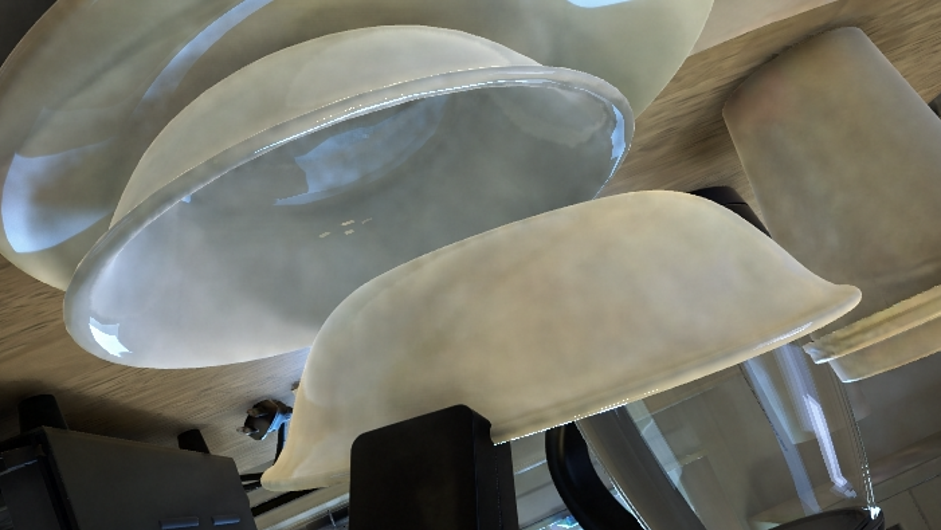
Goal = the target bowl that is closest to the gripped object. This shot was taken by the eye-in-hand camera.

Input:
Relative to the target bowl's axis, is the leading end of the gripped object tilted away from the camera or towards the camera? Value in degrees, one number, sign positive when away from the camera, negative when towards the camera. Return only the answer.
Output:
-10

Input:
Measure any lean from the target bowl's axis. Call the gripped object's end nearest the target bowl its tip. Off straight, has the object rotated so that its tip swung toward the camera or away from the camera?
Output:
Toward the camera

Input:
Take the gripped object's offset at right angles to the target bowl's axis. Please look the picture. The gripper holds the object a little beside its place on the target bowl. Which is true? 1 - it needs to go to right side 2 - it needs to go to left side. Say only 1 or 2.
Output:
2

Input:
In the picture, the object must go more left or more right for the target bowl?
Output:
More left
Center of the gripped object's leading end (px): [504, 245]
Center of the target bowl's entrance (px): [377, 252]
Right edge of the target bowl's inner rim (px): [617, 149]
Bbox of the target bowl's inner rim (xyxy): [91, 88, 616, 362]
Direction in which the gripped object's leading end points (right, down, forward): [-0.31, -0.95, 0.07]
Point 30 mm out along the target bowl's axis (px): [422, 364]
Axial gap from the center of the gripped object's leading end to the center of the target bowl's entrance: 11.5 mm
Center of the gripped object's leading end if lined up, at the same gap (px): [393, 294]
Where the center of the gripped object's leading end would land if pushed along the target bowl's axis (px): [485, 204]
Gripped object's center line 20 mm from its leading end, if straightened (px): [538, 319]
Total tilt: 11°
